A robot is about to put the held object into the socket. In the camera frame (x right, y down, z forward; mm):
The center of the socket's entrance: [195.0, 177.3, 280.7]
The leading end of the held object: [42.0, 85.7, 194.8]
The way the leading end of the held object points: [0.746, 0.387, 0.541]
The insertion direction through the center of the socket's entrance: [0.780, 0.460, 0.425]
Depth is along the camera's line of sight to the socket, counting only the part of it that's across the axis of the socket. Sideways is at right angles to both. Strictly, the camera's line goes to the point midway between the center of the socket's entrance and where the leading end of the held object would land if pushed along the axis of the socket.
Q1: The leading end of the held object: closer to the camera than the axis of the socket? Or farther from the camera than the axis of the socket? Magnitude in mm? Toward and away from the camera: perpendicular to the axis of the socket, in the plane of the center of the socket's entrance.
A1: 2 mm closer
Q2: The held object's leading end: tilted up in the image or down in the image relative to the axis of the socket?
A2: up
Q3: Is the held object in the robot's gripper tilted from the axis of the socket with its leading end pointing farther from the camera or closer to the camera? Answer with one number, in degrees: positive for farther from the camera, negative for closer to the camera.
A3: +6
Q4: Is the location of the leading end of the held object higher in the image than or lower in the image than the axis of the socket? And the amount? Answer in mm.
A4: 0 mm
